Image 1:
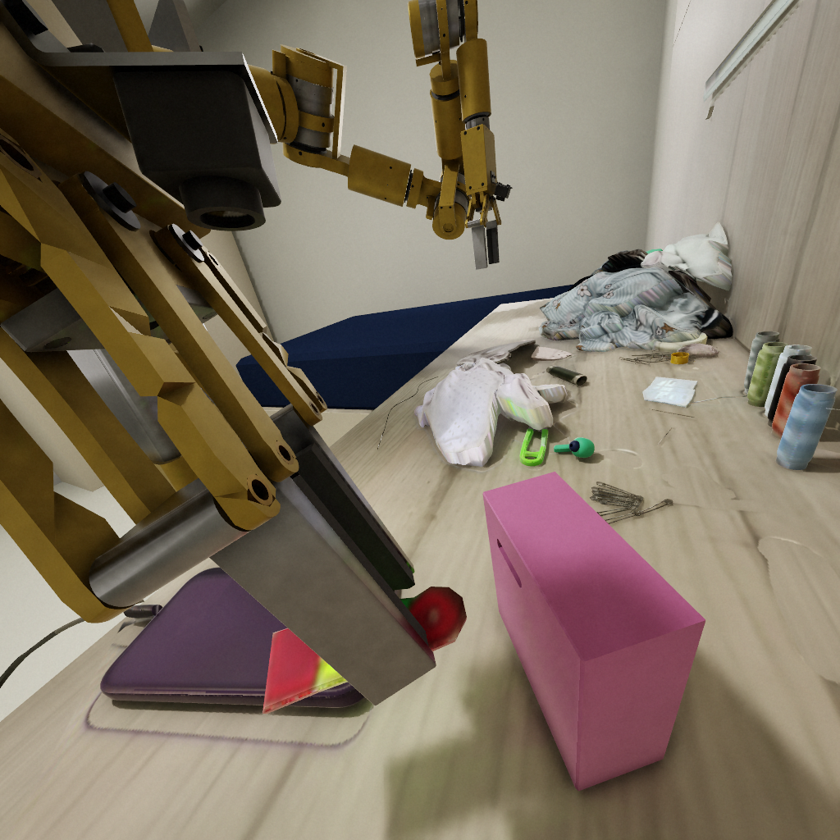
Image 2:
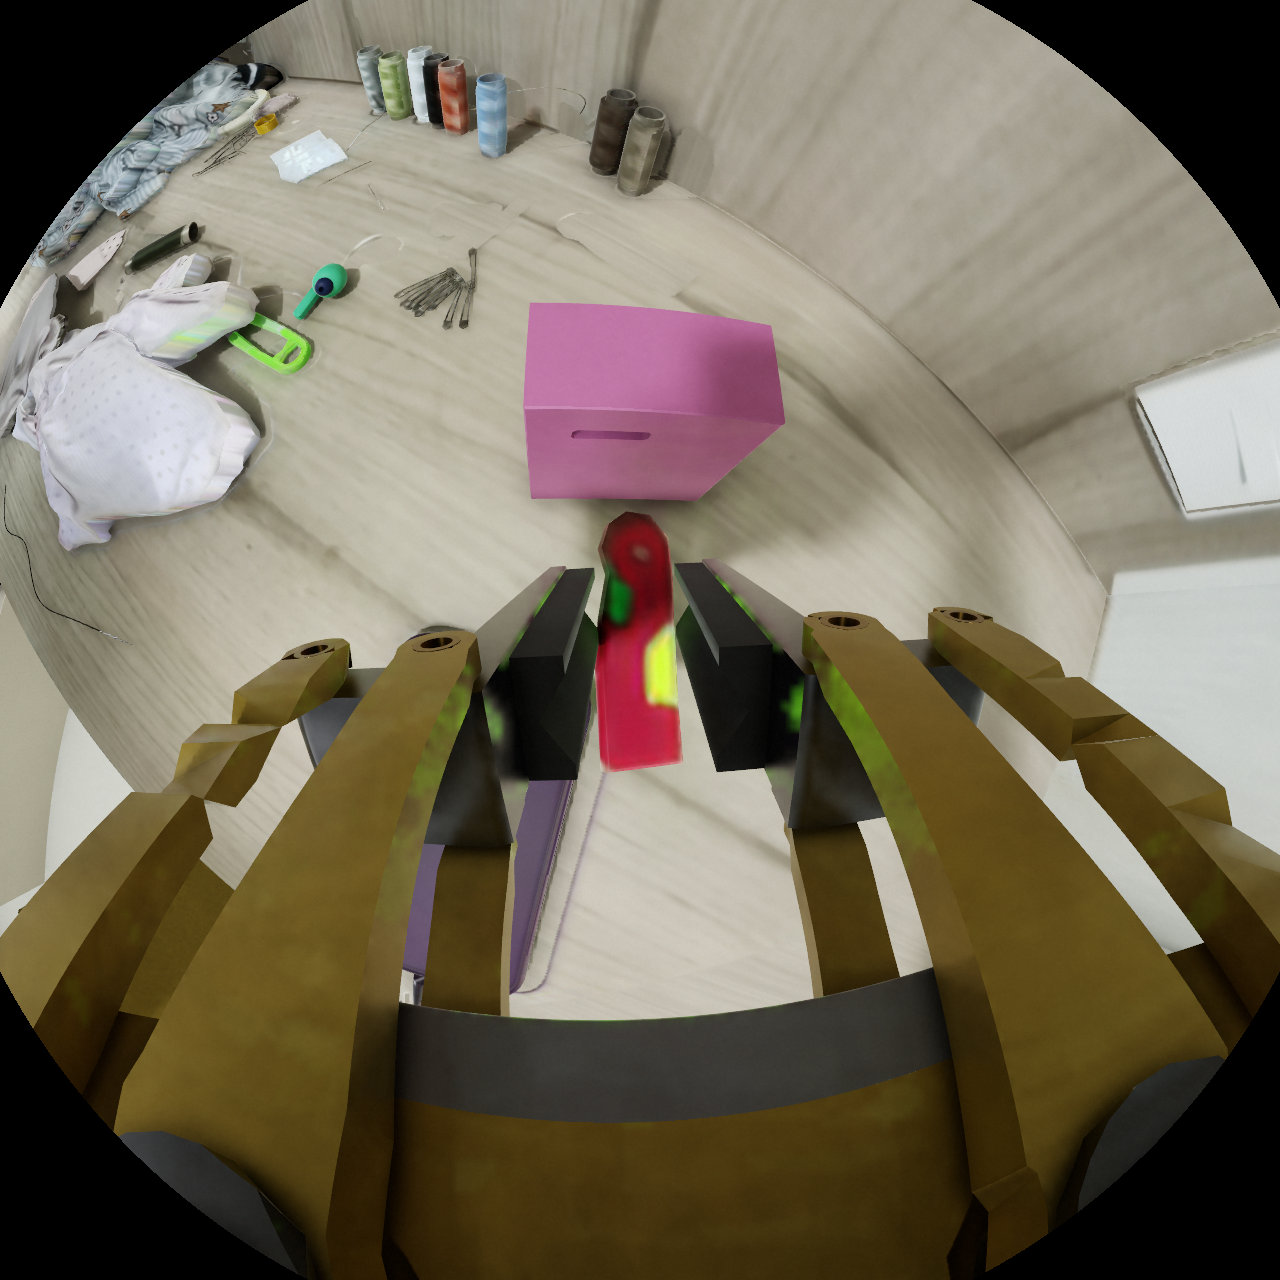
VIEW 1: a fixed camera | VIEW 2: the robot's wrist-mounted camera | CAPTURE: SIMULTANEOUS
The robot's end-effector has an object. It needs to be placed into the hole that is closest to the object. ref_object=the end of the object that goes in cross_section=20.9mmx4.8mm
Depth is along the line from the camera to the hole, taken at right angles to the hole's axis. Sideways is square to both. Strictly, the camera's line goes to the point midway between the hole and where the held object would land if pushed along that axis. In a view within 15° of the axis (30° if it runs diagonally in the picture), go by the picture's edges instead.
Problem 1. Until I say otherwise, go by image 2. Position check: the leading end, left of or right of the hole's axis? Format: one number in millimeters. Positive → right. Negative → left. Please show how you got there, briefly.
Leading end at (633, 512), hole at (611, 435)
Gap along the axis ≈ 20.5 mm
Pushed straight in, it lands at (631, 445)
Its miss has a component of 20.3 px right
Scale that way ≈ 3.58 px/mm
Offset = 20.3 / 3.58 = 5.7 mm
Final answer: 5.7

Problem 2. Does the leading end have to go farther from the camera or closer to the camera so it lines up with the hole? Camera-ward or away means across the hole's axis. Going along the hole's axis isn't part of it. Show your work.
Image 2: leading end at (633, 512), hole at (611, 435)
Image 1: leading end at (465, 606), hole at (508, 562)
Let g be the gap along the axis, d the offset away from image 2's camera, and s the offset to the right in image 2
s ≈ 5.7 mm
In image 2 it looks 21.9 mm out along the axis: 0.92 g + 0.4 d - 0.01 s = 21.9
In image 1 it looks 9.6 mm across the axis (down is positive): 0.73 d + 0.68 s = 9.6
Solving: g = 20.5 mm, d = 7.8 mm
Final answer: Closer

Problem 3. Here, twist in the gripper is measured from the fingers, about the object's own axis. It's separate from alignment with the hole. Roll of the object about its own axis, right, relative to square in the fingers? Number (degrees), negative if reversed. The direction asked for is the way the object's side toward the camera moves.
21

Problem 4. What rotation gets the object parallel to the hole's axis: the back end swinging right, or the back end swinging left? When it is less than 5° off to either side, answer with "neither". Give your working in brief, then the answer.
Leading end at (633, 512)
50 mm back along its center line: (641, 692)
If it were straight, that would be at (638, 693)
The difference has a component of 2.5 px right
At about 3.64 px/mm, that's 2.5 / 3.64 = 0.7 mm
Its back end leans asin(0.7 / 50) = 1° that way, so its leading end points left
Final answer: neither

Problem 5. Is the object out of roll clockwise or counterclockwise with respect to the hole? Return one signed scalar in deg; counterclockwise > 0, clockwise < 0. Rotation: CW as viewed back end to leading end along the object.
-11
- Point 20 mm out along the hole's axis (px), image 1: (458, 577)
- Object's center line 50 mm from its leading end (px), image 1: (330, 651)
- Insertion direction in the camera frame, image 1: [0.96, -0.25, 0.09]
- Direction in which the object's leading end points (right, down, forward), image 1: [0.96, -0.26, 0.10]
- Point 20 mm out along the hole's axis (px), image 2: (612, 504)
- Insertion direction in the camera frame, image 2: [-0.03, -1.00, -0.01]
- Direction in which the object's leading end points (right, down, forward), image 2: [-0.04, -1.00, -0.02]
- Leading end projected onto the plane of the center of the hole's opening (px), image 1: (517, 589)
